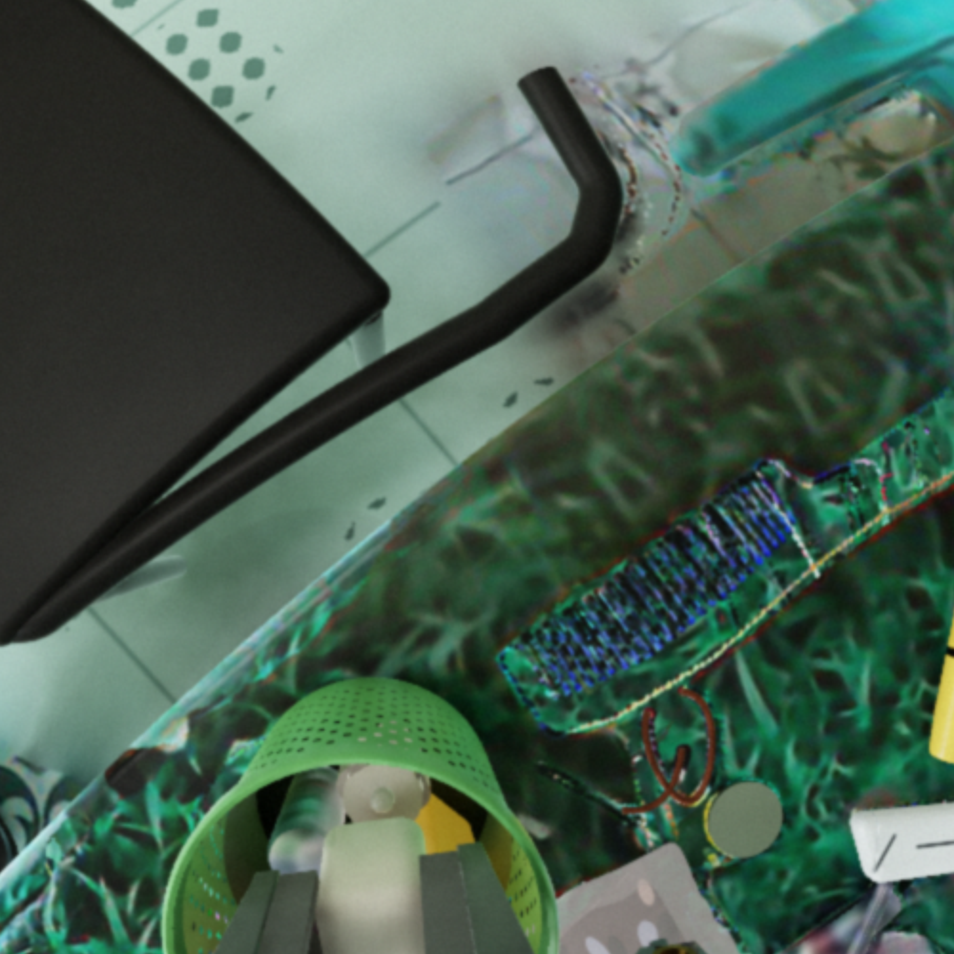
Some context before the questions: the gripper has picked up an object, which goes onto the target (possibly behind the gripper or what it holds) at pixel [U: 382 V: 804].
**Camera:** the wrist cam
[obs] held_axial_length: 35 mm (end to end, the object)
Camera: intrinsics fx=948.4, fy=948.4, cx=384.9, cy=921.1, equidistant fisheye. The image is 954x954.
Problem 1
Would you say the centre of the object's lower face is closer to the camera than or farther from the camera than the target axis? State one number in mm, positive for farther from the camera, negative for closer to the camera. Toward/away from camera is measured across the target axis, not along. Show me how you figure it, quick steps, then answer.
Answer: Leading end at (377, 862), target at (382, 804)
Gap along the axis ≈ 36.5 mm
Pushed straight on, it lands at (380, 810)
Its miss has a component of 6.6 px farther from the camera
Scale that way ≈ 3.77 px/mm
Offset = 6.6 / 3.77 = 1.8 mm
=> 1.8
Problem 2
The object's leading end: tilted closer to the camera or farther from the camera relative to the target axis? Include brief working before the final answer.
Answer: If it were straight, the object would be seen about 21° from end-on
It's seen about 25° from end-on
Its tail end leans 25 - 21 = 4° farther from the camera, so its leading end points closer to the camera
=> Closer
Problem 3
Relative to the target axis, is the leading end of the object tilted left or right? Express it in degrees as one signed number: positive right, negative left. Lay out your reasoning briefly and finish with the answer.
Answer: Leading end at (377, 862)
30 mm back along its center line: (375, 930)
If it were straight, that would be at (374, 919)
The difference has a component of 2.1 px right
At about 5.32 px/mm, that's 2.1 / 5.32 = 0.4 mm
Its tail end leans asin(0.4 / 30) = 1° that way, so its leading end points left
=> -1
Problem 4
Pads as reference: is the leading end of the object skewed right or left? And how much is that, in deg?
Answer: 0°
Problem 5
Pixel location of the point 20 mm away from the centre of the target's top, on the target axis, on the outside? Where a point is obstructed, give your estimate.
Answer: (380, 830)
